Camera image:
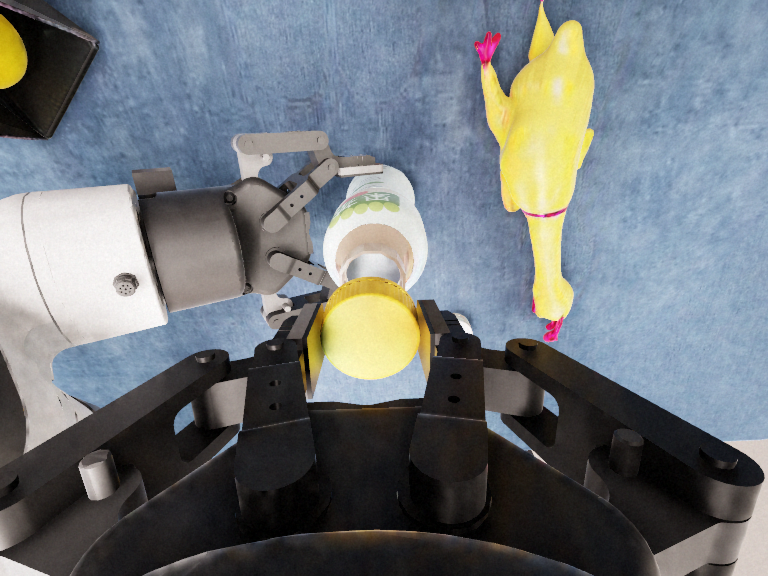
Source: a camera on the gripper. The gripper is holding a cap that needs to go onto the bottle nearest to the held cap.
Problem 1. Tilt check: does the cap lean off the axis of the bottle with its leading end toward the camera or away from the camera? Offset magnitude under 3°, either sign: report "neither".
neither
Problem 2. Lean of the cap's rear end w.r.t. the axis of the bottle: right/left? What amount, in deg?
1° right
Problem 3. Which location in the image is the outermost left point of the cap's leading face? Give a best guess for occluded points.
(324, 317)
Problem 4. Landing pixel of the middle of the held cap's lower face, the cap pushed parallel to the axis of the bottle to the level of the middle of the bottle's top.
(372, 288)
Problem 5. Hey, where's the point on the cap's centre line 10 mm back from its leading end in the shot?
(370, 330)
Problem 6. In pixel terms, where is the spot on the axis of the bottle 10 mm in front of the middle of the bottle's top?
(372, 291)
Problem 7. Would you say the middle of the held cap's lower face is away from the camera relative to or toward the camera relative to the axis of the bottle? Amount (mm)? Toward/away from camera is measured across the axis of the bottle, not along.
3.1 mm away
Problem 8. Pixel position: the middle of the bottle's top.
(372, 282)
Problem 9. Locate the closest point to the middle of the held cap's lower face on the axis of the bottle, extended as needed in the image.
(371, 312)
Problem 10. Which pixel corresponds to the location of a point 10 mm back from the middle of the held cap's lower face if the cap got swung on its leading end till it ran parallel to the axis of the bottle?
(370, 331)
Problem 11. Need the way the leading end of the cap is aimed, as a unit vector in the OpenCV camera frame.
[-0.02, -0.40, 0.91]
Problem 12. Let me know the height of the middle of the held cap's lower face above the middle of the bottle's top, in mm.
31.7
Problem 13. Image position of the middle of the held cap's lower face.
(370, 318)
